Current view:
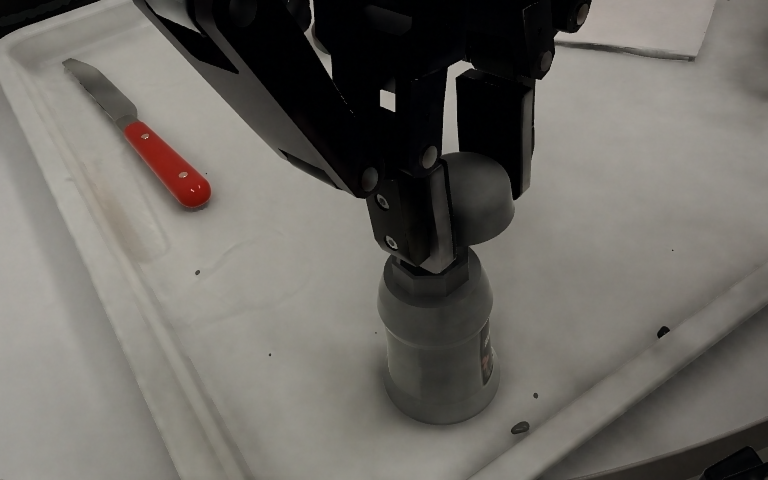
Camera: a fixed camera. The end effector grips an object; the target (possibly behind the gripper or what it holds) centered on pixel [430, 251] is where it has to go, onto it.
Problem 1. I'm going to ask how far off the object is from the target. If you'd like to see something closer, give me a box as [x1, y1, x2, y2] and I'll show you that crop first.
[330, 130, 560, 360]
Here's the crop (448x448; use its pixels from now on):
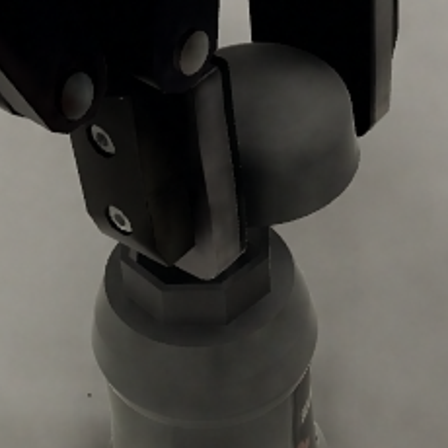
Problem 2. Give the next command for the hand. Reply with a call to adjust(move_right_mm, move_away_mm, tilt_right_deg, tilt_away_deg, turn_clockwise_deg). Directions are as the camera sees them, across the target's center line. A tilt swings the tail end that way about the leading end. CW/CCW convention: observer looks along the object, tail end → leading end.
adjust(-10.0, -1.6, 2, -2, 0)
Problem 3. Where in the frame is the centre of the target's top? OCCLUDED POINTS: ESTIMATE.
[195, 235]
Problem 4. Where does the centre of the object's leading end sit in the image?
[255, 154]
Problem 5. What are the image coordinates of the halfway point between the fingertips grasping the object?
[247, 172]
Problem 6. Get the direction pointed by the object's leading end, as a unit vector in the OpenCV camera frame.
[0.14, 0.72, 0.68]
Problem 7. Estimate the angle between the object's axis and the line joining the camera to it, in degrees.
49°
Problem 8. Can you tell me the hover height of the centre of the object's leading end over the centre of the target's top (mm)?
15.0 mm
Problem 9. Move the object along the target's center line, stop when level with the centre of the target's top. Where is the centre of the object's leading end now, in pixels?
[257, 224]
